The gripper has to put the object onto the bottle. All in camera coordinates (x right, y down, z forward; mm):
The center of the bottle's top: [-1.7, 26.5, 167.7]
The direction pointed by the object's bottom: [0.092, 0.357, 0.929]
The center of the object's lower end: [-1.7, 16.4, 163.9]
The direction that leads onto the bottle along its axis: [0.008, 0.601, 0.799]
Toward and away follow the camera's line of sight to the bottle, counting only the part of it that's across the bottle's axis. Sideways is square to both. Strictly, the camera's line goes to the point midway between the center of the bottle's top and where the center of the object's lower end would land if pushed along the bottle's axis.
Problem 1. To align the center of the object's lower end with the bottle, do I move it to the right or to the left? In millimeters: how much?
left, 0.3 mm
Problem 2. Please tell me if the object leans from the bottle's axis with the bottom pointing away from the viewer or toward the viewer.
away
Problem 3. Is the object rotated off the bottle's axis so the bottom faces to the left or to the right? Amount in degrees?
right, 5°
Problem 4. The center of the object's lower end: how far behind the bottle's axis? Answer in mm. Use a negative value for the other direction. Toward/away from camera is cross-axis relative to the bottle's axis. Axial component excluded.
5.8
